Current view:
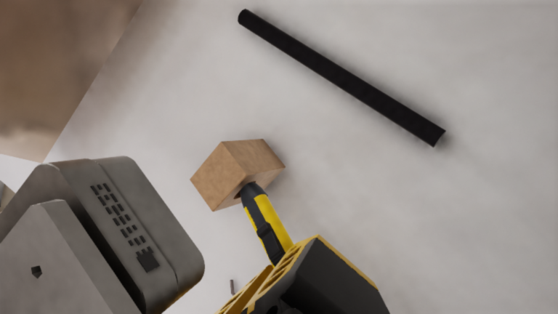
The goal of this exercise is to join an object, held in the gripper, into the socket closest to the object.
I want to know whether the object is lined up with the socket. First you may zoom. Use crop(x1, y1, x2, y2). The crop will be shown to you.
crop(200, 140, 340, 280)
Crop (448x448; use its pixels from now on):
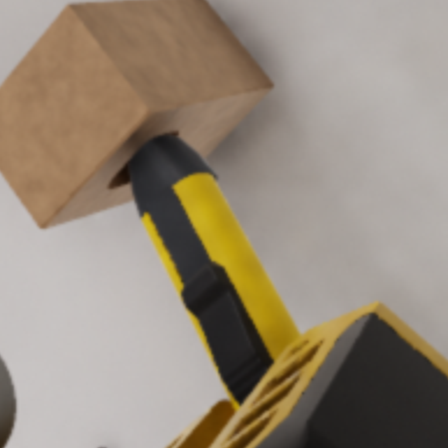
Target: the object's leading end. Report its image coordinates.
[153, 149]
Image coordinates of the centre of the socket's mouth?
[143, 160]
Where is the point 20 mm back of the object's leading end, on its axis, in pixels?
[205, 247]
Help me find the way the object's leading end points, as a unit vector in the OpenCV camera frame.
[-0.46, -0.76, 0.46]
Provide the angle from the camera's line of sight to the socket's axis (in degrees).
75°
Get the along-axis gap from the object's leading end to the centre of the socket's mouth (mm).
2.2 mm
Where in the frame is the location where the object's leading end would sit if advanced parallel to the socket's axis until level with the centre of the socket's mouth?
[145, 139]
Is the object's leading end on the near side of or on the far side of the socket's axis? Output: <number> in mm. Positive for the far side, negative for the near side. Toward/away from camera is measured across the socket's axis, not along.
-9.6
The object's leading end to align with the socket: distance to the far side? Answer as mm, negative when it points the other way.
+9.6
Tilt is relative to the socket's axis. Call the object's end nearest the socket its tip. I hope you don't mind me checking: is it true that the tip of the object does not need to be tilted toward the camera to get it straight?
No
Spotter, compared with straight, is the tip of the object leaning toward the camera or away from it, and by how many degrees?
Away from the camera, 10°
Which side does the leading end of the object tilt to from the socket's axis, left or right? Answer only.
right
